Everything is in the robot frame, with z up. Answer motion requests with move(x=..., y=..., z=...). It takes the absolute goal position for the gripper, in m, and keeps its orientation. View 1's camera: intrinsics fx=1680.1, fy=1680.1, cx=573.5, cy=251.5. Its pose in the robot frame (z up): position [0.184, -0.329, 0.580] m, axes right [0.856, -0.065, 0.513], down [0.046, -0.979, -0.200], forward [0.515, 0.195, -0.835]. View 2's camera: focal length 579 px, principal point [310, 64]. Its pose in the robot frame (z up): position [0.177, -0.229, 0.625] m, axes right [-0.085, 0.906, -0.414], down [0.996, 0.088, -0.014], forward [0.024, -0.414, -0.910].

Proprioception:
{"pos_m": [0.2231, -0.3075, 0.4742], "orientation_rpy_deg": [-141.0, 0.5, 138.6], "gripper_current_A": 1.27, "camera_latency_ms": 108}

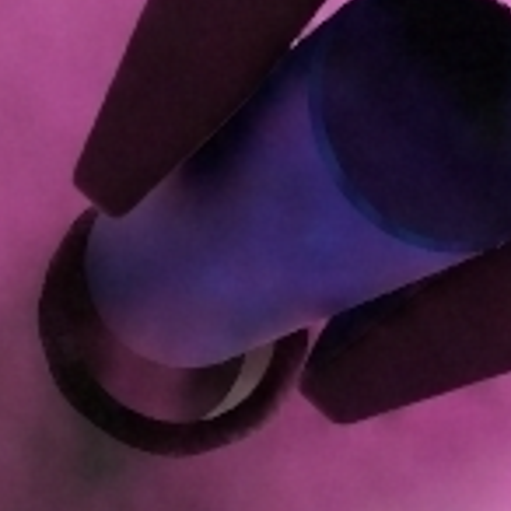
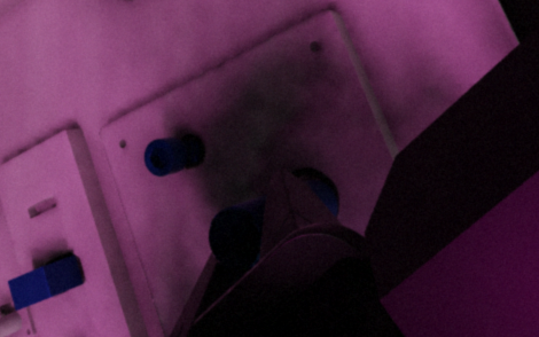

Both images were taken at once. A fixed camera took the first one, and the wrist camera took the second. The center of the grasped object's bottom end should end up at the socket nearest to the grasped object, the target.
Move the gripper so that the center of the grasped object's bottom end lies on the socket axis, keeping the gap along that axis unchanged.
move(x=0.2233, y=-0.3110, z=0.4742)
